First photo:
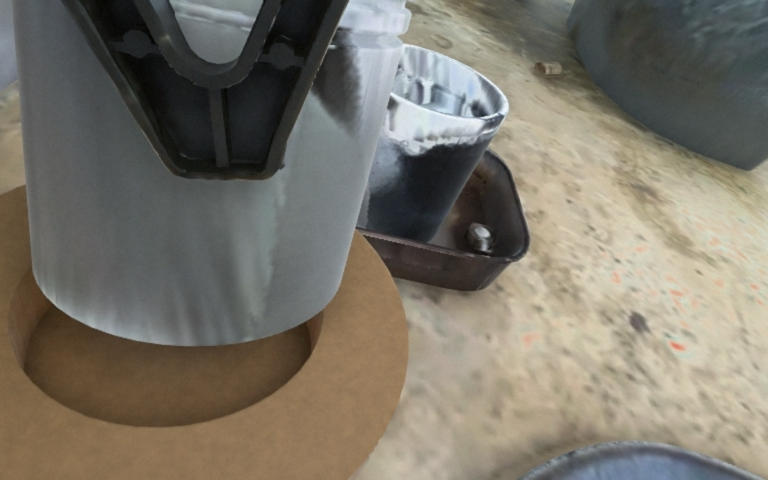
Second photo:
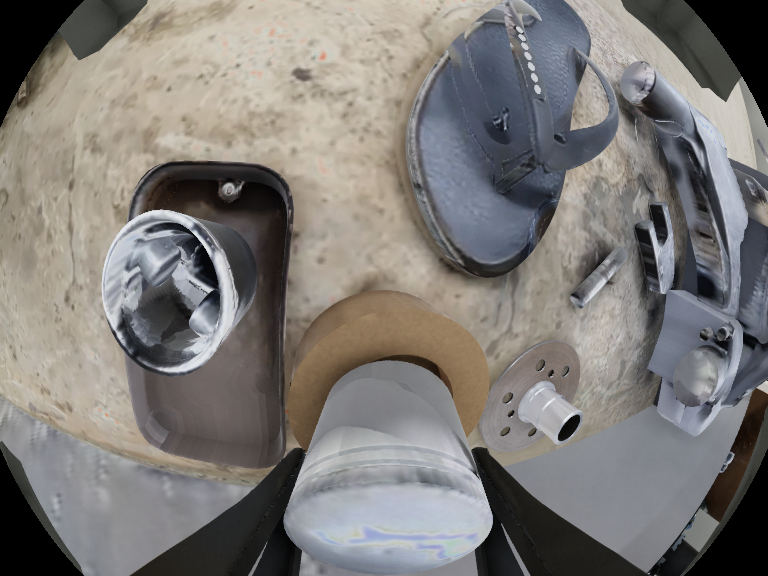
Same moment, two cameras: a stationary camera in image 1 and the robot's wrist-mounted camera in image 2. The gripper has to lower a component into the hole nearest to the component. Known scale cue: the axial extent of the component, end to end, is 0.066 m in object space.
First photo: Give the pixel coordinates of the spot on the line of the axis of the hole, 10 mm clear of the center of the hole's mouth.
(184, 264)

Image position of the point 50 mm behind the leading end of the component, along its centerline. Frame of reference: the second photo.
(391, 512)

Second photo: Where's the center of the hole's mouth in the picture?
(396, 411)

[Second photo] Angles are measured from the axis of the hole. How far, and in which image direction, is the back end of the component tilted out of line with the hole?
12° to the left

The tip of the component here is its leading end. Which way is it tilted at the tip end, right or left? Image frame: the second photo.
right

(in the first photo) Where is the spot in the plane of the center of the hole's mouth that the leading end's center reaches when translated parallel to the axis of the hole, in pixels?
(201, 280)

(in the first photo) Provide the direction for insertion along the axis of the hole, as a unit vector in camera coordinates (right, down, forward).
[-0.27, 0.72, 0.63]

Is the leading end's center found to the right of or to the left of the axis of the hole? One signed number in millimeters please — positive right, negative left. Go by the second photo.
-4

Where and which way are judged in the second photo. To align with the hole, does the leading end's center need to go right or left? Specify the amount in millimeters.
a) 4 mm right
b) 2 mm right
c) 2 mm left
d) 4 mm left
a

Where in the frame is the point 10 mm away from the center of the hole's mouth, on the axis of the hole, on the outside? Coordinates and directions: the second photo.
(401, 424)

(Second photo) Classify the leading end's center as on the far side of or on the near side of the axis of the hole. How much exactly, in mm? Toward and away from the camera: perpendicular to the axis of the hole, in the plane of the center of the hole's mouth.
near side, 4 mm

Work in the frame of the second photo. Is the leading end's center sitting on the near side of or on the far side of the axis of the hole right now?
near side

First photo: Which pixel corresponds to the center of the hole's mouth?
(183, 296)

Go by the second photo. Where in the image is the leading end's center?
(389, 418)

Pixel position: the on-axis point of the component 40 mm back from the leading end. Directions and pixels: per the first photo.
(216, 59)

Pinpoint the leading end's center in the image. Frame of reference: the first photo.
(203, 253)

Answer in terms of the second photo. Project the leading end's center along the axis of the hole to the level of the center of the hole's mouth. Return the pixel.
(385, 408)

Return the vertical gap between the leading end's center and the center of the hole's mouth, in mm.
8 mm

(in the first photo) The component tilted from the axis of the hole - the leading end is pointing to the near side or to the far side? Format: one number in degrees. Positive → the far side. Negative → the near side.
-12

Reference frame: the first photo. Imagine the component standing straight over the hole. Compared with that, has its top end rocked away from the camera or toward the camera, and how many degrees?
Away from the camera, 12 degrees.
